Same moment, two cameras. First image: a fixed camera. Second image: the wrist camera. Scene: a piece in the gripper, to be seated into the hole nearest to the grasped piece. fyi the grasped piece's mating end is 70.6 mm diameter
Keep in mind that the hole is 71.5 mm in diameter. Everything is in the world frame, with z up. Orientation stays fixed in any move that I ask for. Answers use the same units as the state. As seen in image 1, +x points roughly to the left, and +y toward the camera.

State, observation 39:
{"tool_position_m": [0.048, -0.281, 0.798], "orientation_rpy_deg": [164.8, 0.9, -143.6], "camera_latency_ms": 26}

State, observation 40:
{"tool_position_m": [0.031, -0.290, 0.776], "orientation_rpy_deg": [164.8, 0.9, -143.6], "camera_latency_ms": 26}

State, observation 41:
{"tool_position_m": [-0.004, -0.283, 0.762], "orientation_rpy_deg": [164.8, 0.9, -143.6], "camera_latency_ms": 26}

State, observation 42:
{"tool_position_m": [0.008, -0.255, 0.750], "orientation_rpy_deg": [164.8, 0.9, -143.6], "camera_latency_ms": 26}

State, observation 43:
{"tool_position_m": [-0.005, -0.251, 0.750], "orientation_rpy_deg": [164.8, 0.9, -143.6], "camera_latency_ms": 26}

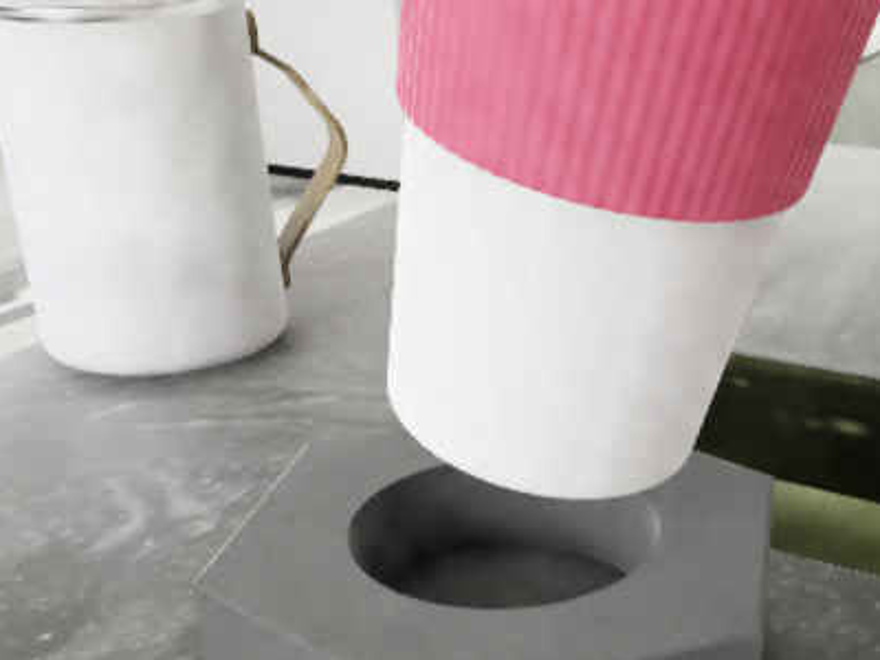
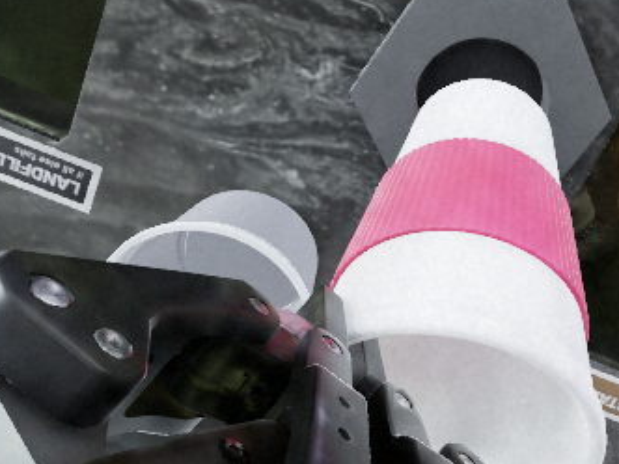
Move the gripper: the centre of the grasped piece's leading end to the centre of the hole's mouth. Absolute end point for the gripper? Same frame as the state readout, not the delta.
[0.004, -0.253, 0.721]
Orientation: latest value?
[164.8, 0.9, -143.6]
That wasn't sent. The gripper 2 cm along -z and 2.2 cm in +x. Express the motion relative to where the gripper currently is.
[0.022, 0.000, -0.020]
